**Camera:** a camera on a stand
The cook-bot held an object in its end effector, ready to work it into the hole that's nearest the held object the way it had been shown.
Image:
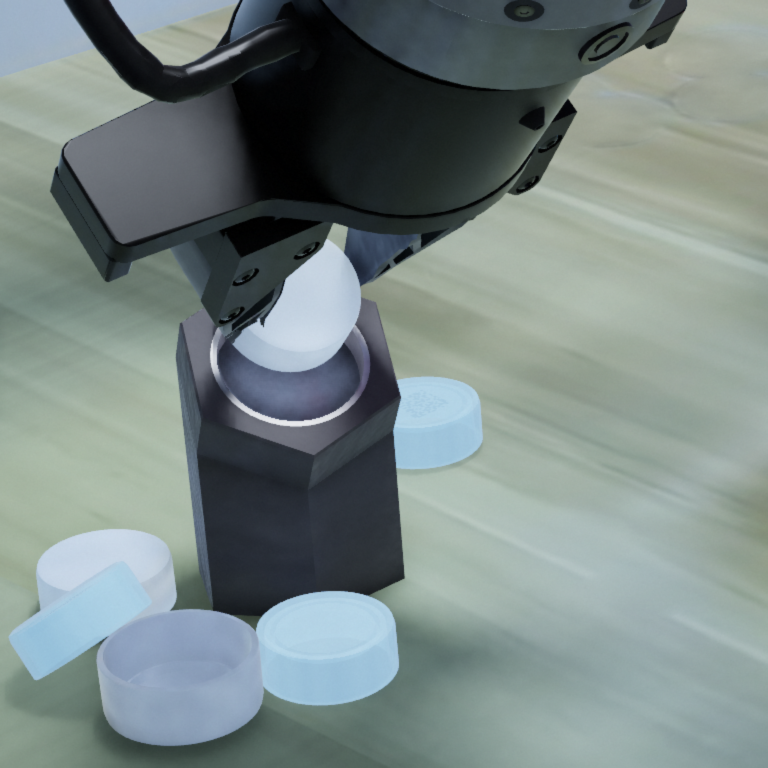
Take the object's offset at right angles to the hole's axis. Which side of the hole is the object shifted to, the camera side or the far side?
The far side, 10.2 mm.

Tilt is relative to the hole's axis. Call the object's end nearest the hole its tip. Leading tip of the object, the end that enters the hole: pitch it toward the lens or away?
Toward the lens

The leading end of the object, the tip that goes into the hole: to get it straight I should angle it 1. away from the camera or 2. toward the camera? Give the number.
2

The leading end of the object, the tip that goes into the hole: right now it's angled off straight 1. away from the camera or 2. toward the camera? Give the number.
1

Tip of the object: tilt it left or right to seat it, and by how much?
Right by 9°

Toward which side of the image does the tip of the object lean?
Left

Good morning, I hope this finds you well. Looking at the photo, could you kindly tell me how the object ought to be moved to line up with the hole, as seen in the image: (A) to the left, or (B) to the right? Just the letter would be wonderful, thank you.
B

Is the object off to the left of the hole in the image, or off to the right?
It's off to the left.

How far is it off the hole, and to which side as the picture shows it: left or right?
3.7 mm to the left
